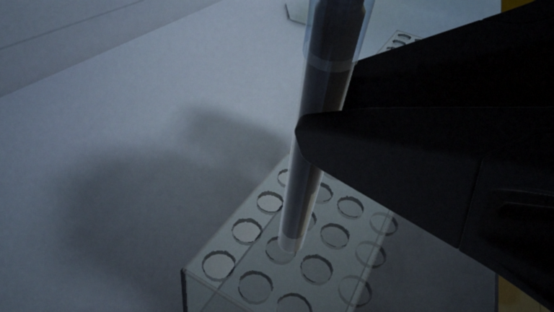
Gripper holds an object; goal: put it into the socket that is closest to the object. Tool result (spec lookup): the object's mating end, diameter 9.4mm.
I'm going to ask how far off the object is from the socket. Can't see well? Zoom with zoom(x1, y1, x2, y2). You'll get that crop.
zoom(220, 130, 360, 270)
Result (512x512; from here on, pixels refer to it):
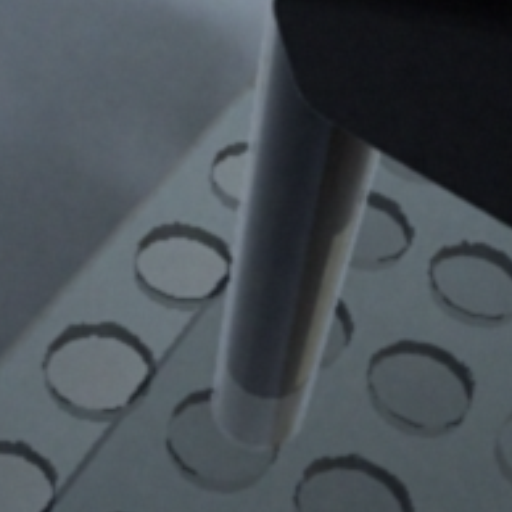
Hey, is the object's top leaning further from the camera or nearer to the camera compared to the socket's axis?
nearer
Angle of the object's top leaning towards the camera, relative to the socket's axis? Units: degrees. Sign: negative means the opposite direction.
13.3
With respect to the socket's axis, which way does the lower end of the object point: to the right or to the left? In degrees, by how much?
right, 0.9 deg
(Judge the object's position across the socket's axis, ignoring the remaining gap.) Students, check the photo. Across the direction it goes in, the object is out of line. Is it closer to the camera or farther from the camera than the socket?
Closer
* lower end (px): (258, 406)
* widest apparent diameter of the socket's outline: 110 px
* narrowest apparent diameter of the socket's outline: 91 px
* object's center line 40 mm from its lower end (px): (302, 201)
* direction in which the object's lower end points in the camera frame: [-0.05, 0.58, 0.81]
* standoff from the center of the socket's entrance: 7.8 mm
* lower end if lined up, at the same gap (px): (232, 389)
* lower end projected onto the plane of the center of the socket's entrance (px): (247, 451)
